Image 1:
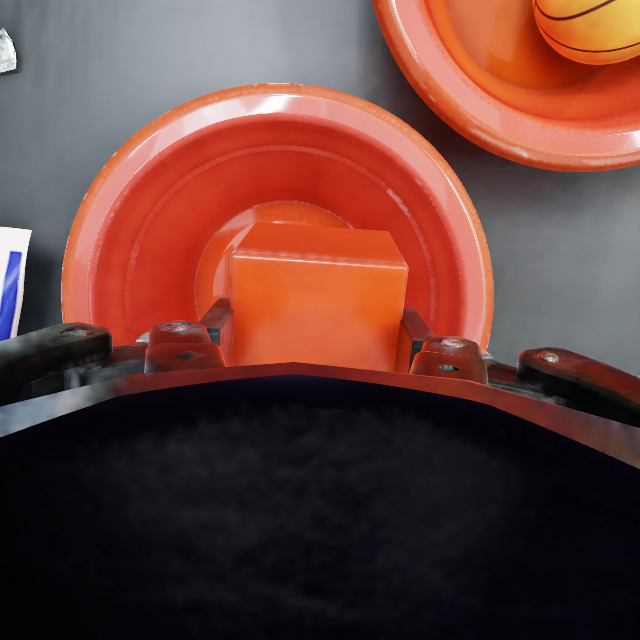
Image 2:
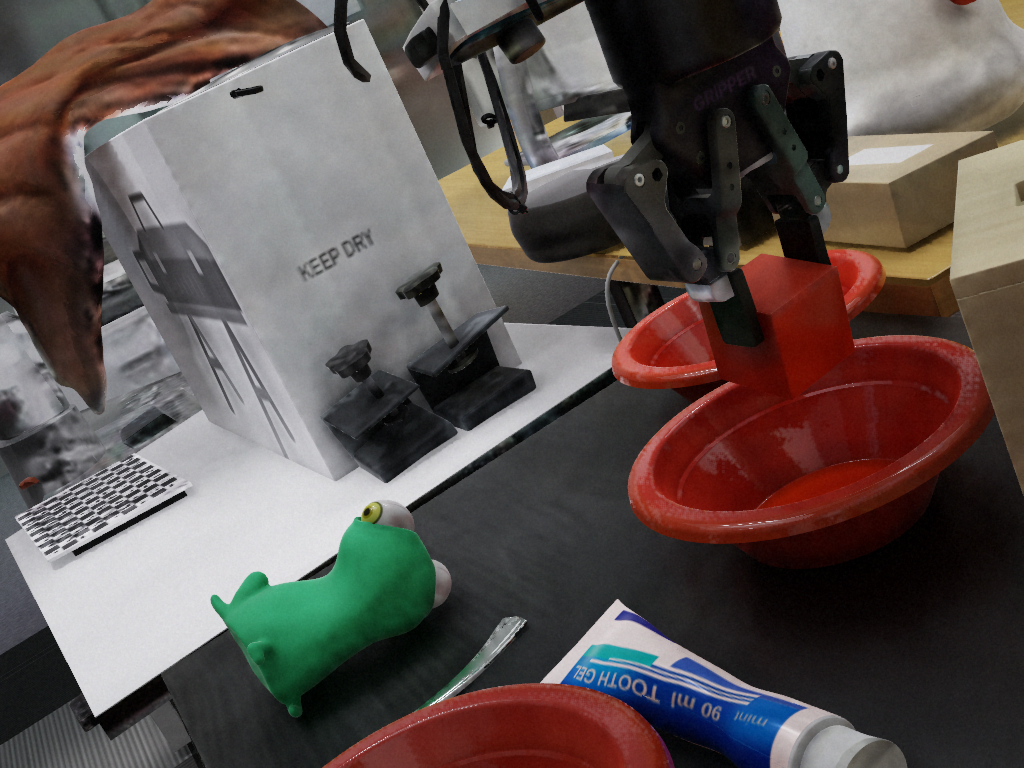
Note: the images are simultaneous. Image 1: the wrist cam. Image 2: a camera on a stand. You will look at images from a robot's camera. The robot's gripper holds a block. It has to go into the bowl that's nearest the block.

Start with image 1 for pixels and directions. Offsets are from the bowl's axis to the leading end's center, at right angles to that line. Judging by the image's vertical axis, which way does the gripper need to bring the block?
Down
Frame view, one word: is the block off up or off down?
up
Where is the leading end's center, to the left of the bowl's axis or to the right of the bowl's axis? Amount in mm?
15.6 mm right
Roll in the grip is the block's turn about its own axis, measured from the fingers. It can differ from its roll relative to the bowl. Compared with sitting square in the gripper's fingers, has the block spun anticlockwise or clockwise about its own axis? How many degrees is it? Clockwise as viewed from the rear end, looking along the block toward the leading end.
0.7° clockwise
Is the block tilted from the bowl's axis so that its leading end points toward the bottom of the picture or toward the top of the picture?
Up
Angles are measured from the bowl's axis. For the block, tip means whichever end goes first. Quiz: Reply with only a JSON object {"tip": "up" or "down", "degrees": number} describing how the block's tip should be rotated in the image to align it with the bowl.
{"tip": "down", "degrees": 11.0}
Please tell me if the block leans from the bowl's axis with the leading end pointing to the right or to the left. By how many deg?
1.4° right
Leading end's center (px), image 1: [317, 291]
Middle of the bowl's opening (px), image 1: [279, 312]
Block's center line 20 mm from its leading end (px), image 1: [316, 310]
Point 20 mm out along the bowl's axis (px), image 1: [275, 321]
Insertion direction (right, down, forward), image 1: [-0.01, -0.18, 0.98]
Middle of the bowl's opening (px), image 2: [800, 422]
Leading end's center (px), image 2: [786, 365]
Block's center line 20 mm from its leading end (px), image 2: [777, 330]
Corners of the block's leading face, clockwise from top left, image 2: [718, 379], [781, 332], [856, 350], [792, 401]
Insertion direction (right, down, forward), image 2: [0.41, 0.86, 0.30]
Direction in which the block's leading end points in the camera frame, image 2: [0.32, 0.83, 0.46]
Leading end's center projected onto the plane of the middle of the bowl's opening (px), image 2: [801, 404]
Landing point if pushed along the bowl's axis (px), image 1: [317, 284]
